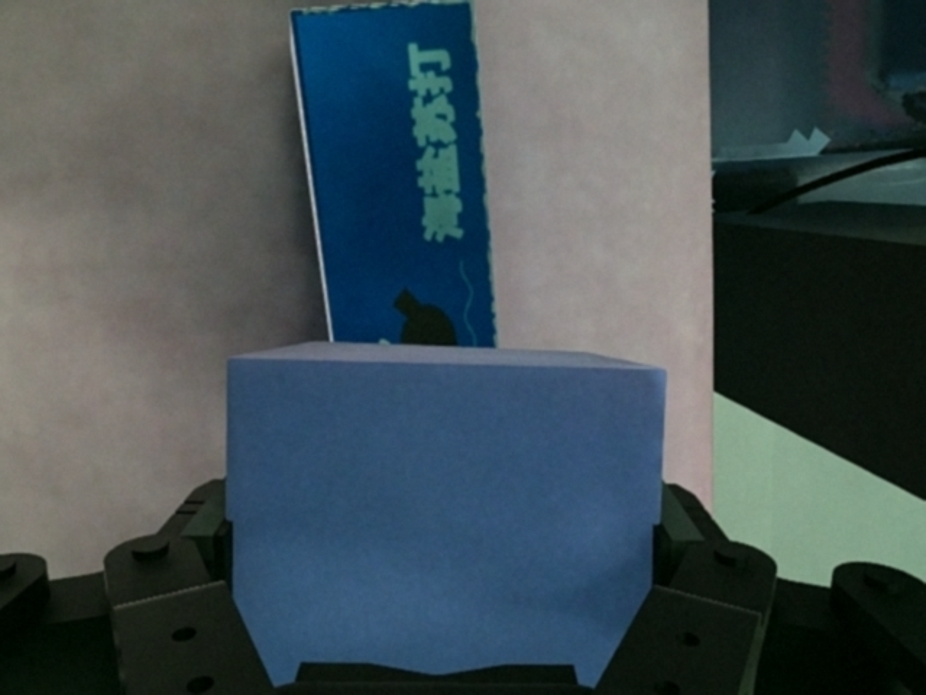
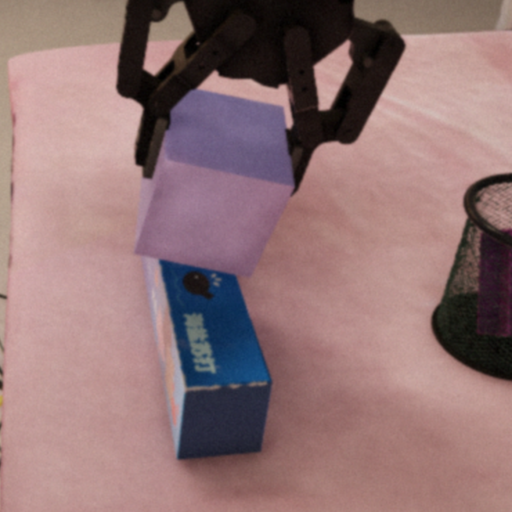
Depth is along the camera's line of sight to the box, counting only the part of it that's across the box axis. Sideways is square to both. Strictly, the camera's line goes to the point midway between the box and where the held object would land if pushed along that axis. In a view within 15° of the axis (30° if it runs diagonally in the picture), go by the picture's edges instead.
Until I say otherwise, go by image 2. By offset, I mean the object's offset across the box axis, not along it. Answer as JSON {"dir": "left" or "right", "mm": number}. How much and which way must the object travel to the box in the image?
{"dir": "right", "mm": 3}

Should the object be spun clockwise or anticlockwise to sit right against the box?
anticlockwise

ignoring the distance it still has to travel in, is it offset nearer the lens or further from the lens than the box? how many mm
further from the lens, 12 mm

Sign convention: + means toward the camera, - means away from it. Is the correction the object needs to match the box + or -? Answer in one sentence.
The correction is +.

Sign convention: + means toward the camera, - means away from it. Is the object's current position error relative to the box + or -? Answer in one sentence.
The error is -.

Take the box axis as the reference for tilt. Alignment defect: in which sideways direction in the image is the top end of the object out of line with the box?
Right

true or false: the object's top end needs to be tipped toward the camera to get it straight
false

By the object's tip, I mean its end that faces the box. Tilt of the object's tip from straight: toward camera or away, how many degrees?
Away, 10°
